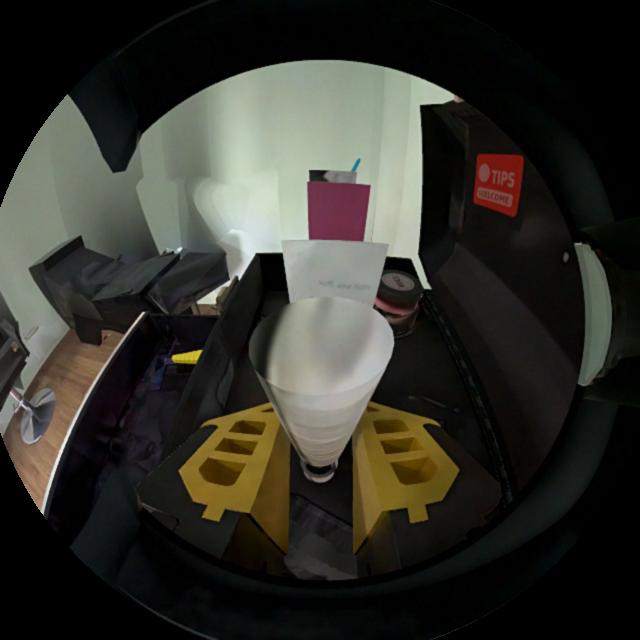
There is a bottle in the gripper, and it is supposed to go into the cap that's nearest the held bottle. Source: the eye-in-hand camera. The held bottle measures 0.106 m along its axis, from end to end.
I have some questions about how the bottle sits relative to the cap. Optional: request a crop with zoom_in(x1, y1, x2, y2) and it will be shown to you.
zoom_in(280, 410, 380, 510)
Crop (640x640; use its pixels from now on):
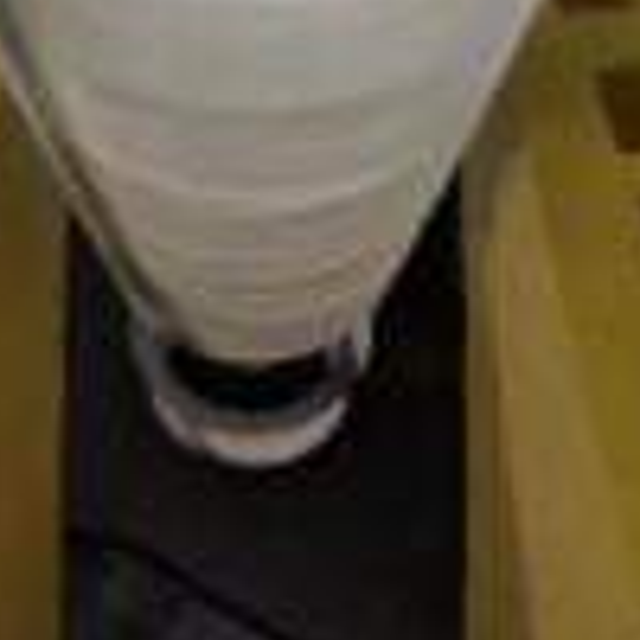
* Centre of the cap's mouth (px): (250, 325)
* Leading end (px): (250, 284)
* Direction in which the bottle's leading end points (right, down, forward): [-0.01, 0.72, 0.69]
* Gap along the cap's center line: 8.3 mm
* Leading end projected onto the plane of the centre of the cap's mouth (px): (249, 308)
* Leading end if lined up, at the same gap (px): (252, 302)
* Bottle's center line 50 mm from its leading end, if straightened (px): (262, 63)
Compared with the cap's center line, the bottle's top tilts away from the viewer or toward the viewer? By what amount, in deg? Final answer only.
Toward, 4.0°
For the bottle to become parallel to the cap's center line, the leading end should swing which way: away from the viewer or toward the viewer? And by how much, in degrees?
Toward, 4.0°
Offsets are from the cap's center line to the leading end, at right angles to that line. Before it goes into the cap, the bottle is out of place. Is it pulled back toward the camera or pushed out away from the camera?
Pushed out
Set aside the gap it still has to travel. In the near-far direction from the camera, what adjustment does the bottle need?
Move it nearer the camera.
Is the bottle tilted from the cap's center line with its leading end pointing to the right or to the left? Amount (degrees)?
Right, 0.3°
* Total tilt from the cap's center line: 4.0°
